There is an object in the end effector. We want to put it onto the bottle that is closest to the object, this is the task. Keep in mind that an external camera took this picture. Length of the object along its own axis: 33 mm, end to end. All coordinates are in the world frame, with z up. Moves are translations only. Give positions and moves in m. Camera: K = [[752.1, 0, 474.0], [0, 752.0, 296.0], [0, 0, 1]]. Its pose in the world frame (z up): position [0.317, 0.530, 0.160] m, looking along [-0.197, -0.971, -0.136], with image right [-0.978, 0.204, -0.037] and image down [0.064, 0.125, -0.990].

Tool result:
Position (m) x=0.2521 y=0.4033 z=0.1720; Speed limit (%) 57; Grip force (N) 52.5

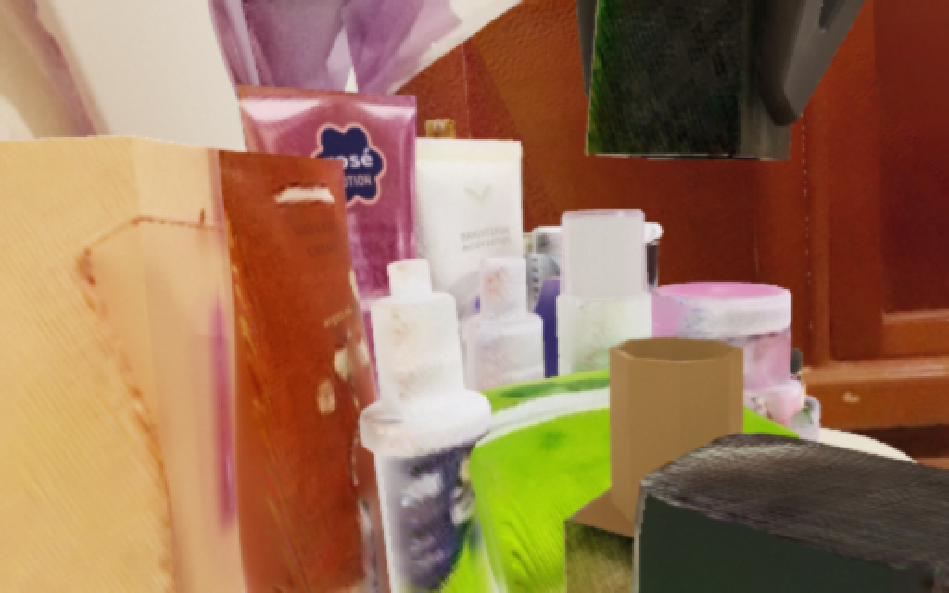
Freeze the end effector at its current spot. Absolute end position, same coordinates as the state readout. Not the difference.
x=0.2521 y=0.4033 z=0.1720
